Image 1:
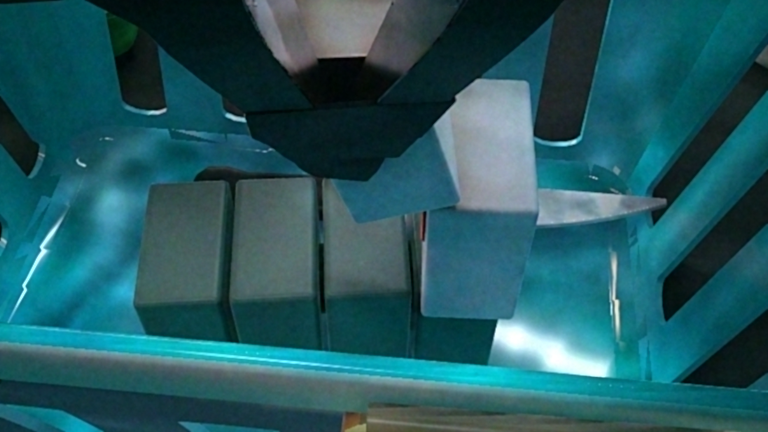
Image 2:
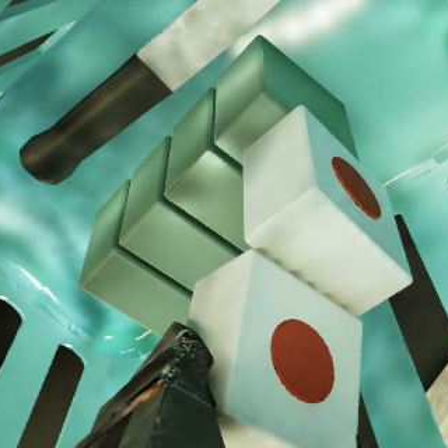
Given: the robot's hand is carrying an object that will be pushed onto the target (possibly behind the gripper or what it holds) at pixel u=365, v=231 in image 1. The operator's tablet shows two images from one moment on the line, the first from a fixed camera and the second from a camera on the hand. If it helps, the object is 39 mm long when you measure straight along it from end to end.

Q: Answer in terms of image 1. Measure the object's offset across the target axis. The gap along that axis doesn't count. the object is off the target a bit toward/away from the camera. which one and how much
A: toward, 7 mm
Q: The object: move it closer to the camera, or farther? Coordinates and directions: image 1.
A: Farther
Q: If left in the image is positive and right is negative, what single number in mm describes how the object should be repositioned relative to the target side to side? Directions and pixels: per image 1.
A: +8 mm
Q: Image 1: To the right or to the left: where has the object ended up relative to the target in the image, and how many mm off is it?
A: To the right, 8 mm
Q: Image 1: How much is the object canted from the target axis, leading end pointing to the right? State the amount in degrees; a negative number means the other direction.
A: 16
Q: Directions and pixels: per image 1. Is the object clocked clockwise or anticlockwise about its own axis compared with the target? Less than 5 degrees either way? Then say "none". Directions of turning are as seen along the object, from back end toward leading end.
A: none
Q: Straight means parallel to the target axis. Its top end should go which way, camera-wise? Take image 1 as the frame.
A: Away from the camera.
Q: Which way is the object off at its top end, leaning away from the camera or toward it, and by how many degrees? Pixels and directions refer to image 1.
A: Toward the camera, 4°
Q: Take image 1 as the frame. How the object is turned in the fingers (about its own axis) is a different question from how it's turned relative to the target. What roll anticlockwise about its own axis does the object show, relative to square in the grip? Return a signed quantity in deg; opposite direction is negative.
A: 0
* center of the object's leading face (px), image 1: (402, 142)
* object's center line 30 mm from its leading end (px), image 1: (356, 35)
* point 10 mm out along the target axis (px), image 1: (364, 205)
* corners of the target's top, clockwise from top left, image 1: (322, 174), (401, 171), (412, 294), (324, 297)
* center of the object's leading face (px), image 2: (279, 300)
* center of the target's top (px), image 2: (235, 209)
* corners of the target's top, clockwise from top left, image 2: (208, 147), (307, 222), (259, 264), (161, 196)
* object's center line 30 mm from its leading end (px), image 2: (263, 418)
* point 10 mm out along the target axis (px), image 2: (235, 230)
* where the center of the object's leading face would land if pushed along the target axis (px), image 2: (272, 207)
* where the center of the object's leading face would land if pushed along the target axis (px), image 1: (397, 255)
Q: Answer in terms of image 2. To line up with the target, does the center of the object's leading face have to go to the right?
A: no
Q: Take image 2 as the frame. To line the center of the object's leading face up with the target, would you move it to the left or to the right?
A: left
